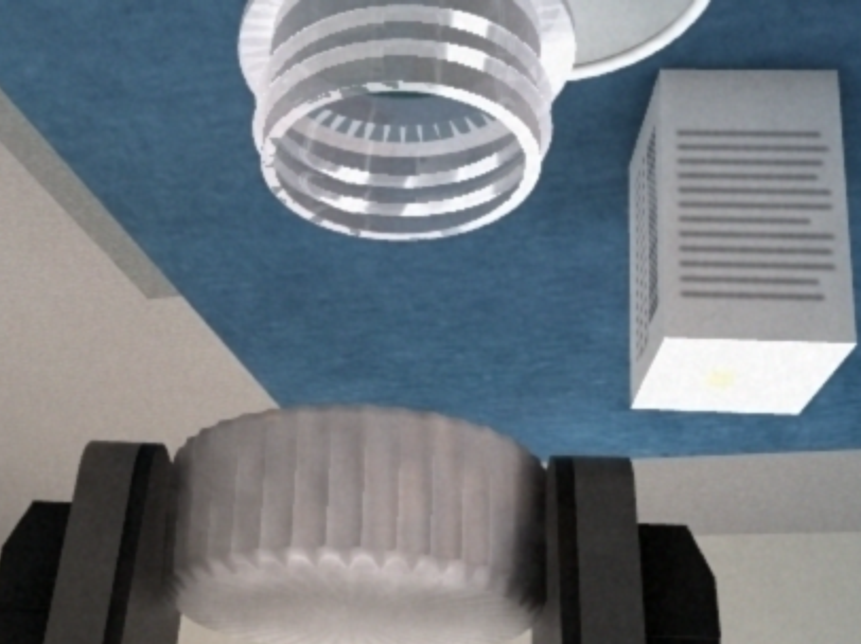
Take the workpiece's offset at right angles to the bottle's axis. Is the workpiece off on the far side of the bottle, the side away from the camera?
No
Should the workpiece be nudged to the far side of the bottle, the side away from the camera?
Yes
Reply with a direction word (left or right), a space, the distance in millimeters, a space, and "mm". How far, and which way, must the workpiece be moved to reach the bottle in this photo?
right 2.2 mm
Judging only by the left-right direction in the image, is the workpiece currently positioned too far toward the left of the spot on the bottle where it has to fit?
Yes
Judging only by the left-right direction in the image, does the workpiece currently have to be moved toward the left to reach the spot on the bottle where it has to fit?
No
